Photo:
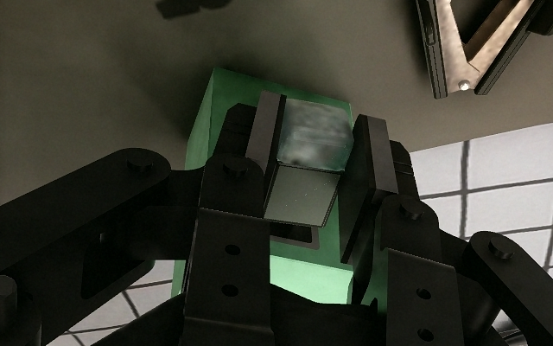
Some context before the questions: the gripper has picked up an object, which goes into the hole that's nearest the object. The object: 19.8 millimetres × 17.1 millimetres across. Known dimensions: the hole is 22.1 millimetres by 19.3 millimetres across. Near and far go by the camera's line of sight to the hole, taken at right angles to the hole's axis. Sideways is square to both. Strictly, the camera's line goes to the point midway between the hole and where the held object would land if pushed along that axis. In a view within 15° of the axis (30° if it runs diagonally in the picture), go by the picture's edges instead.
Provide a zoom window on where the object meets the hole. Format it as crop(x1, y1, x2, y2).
crop(180, 50, 390, 260)
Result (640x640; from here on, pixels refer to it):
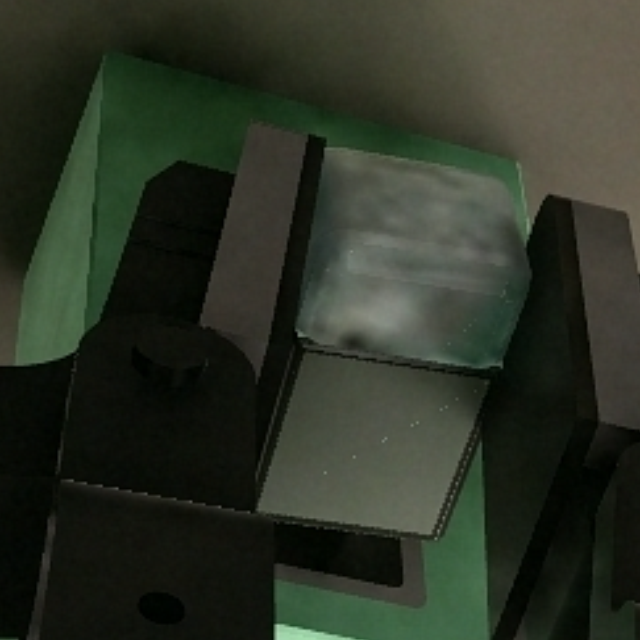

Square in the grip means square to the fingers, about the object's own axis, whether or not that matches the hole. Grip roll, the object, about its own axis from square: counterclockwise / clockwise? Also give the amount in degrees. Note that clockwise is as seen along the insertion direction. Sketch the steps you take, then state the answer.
Across its leading end, its midline runs from (233, 460) to (432, 487)
Square in the fingers, that would run from (234, 449) to (433, 498)
So it's rolled about 9° counterclockwise
So: Counterclockwise, 9 degrees

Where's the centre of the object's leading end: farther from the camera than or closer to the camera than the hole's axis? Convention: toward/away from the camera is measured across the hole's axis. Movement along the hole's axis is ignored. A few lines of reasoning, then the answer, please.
Leading end at (334, 474), hole at (295, 490)
Gap along the axis ≈ 6.0 mm
Pushed straight in, it lands at (312, 512)
Its miss has a component of 10.7 px closer to the camera
Scale that way ≈ 7.22 px/mm
Offset = 10.7 / 7.22 = 1.5 mm
So: Closer

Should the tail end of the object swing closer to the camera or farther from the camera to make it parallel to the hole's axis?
Closer

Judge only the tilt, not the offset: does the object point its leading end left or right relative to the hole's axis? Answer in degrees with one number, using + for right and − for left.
+9

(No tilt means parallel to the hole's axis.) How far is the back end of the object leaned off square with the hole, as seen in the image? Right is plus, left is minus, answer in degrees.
-9°

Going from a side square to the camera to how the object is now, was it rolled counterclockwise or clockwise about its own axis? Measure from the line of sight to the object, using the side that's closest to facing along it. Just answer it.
Counterclockwise

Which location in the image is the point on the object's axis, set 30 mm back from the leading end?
(417, 223)

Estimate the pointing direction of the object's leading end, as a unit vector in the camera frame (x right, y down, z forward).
[-0.23, 0.76, 0.61]

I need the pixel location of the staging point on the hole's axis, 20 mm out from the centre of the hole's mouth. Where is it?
(369, 356)
